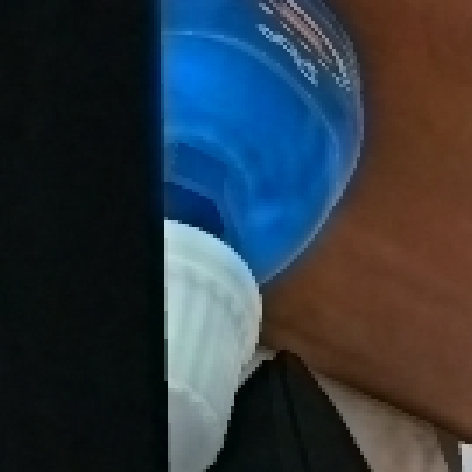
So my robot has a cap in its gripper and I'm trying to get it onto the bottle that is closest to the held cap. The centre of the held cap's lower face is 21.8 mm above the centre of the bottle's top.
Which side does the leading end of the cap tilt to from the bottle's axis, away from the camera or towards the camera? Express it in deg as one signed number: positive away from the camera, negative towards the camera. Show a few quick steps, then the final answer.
If it were straight, the cap would be seen about 27° from end-on
It's seen about 42° from end-on
Its rear end leans 42 - 27 = 15° away from the camera, so its leading end points towards the camera
Answer: -15
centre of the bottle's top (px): (168, 238)
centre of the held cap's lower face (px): (156, 295)
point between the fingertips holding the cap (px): (128, 371)
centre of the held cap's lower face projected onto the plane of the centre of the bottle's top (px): (173, 227)
